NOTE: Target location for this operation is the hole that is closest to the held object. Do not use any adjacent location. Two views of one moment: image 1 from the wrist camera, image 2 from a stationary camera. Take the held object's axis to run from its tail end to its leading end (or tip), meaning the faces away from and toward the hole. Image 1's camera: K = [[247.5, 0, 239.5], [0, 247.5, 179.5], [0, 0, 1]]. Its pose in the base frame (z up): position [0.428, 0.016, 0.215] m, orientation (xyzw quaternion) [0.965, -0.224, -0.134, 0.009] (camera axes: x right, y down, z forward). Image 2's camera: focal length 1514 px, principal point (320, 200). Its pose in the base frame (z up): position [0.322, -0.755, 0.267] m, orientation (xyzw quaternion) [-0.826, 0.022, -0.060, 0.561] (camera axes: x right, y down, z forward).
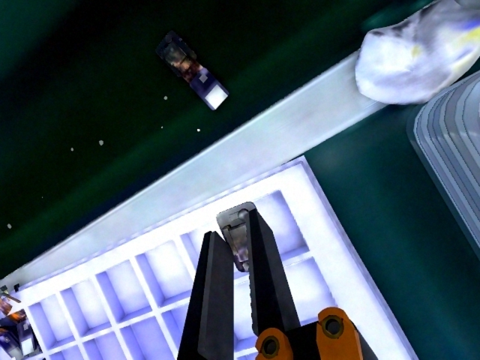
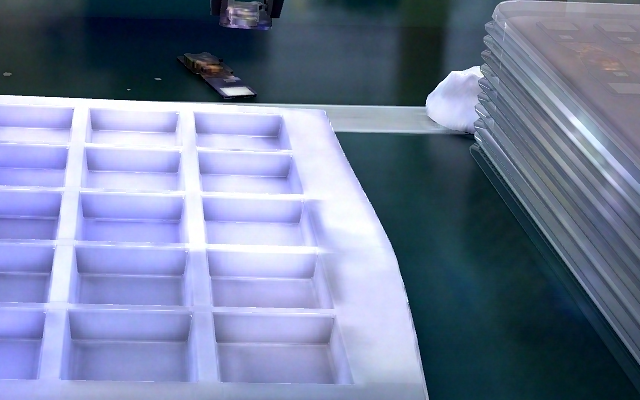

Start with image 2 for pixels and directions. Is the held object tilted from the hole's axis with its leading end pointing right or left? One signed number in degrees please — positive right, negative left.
-1
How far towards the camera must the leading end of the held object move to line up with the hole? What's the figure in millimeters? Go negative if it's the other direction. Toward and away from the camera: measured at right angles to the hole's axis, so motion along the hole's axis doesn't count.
+12.5
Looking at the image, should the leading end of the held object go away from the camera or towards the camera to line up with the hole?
towards
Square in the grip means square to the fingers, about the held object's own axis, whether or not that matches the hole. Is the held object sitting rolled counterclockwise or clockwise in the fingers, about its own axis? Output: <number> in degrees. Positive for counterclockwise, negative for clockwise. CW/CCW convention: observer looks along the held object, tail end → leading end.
-5
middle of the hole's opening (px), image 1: (268, 230)
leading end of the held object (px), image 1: (246, 237)
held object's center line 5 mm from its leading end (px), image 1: (244, 239)
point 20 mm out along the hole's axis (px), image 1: (264, 237)
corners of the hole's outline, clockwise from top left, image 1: (229, 211), (279, 188), (310, 250), (257, 270)
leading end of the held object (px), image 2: (245, 17)
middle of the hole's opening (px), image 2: (241, 129)
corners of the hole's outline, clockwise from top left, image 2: (192, 110), (282, 114), (291, 149), (196, 146)
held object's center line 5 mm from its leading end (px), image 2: (246, 7)
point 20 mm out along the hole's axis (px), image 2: (243, 92)
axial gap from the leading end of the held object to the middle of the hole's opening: 55.7 mm
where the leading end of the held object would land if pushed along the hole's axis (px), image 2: (239, 121)
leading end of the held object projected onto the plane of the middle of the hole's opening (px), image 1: (261, 216)
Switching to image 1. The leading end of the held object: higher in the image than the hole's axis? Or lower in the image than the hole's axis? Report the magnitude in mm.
higher, 11.1 mm
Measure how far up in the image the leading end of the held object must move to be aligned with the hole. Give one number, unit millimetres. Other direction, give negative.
-11.1
